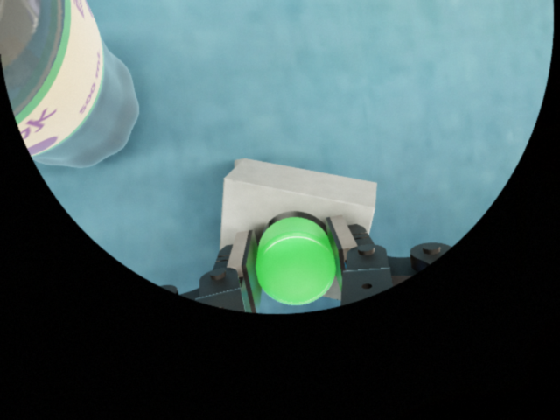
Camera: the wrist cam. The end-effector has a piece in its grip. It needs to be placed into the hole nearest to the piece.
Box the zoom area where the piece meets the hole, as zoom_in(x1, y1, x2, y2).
zoom_in(200, 160, 350, 310)
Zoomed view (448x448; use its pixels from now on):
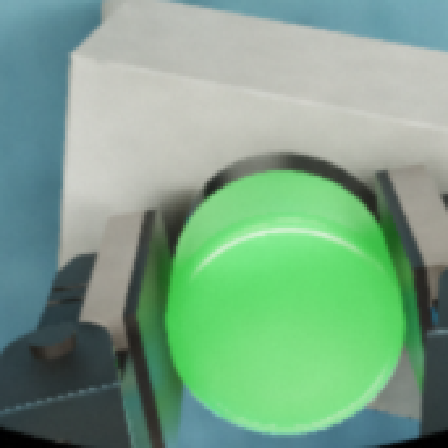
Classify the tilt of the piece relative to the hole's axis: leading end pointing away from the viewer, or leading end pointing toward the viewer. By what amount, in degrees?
away, 11.3°
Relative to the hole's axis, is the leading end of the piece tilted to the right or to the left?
left
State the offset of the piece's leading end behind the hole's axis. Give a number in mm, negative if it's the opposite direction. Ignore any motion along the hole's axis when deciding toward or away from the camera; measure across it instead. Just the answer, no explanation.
-0.2
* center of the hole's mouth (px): [290, 253]
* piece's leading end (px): [281, 274]
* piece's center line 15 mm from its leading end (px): [285, 318]
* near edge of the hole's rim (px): [327, 161]
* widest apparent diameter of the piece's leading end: 218 px
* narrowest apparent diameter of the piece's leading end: 201 px
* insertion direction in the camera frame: [0.23, -0.40, 0.89]
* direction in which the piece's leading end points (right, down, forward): [0.01, -0.28, 0.96]
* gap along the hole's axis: 6.7 mm
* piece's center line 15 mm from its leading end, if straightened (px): [259, 330]
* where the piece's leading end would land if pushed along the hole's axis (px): [290, 252]
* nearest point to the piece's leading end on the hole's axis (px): [281, 275]
